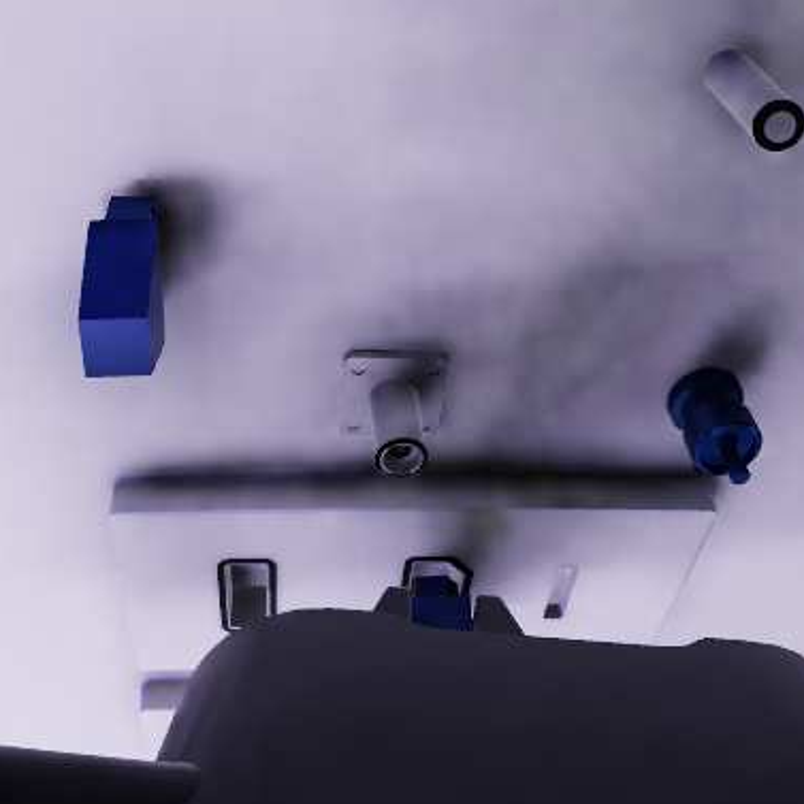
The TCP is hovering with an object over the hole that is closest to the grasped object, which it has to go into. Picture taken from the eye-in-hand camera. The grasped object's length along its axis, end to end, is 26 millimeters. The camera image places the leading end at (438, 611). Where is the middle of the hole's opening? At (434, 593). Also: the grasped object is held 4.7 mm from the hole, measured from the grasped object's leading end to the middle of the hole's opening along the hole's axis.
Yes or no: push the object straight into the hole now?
No. Swing the object's tail end 4.2° to the right and 18.4° away from the viewer, pivoting on its leading end. Then slide it straight in.
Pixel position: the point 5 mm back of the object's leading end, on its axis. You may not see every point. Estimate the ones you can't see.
(438, 625)
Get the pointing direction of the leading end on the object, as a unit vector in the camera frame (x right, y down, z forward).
[0.00, -0.59, 0.81]
